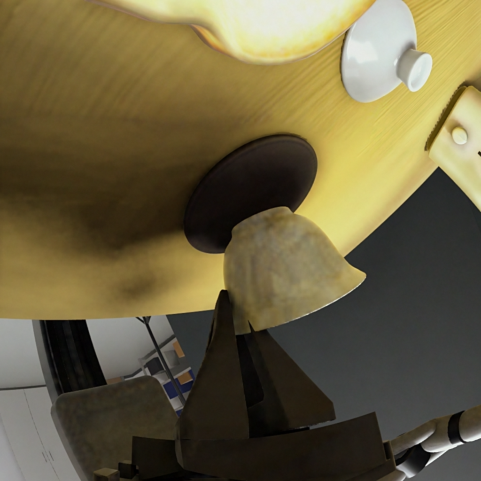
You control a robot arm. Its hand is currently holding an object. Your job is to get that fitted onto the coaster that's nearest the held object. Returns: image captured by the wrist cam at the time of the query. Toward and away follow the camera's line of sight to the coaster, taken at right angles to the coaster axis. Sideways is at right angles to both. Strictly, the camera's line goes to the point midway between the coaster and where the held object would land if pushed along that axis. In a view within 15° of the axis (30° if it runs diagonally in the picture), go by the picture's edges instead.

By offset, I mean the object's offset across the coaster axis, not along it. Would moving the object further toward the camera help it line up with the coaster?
No

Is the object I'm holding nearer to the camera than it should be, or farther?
It's nearer than it should be.

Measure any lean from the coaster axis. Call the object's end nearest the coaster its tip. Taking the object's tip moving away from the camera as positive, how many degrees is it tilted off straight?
-14°

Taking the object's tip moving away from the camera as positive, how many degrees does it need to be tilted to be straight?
14°

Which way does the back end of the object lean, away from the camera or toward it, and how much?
Away from the camera, 14 degrees.

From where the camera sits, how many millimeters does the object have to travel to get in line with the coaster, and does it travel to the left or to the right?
5 mm, to the right

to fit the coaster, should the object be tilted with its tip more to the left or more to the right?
left

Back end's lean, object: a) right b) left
b
